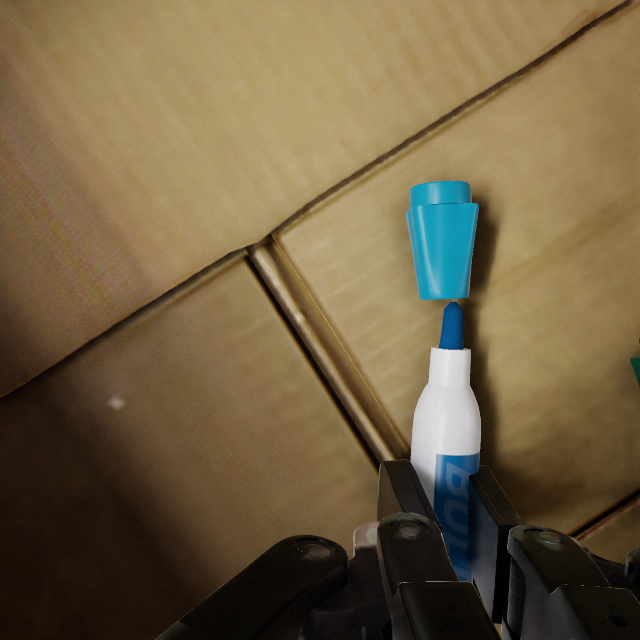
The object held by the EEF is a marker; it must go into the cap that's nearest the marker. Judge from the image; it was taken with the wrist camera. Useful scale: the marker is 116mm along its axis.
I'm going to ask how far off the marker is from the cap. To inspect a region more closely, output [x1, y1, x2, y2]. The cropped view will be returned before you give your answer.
[380, 250, 560, 430]
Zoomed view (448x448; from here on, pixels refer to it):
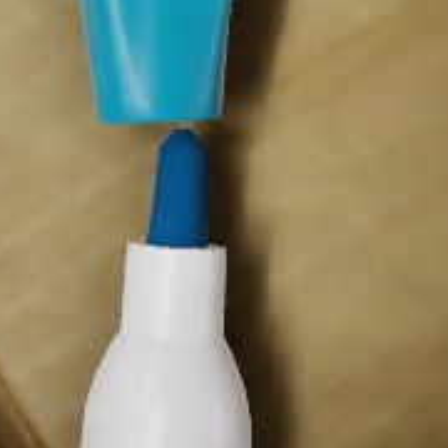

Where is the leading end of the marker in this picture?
(183, 129)

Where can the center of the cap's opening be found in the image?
(159, 121)

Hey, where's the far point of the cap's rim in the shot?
(159, 120)

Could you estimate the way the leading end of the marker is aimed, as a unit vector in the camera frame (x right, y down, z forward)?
[0.05, -1.00, -0.05]

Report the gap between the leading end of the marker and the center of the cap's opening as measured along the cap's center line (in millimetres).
0.9 mm

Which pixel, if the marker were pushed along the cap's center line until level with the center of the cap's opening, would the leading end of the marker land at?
(182, 120)

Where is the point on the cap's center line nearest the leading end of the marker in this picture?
(159, 130)
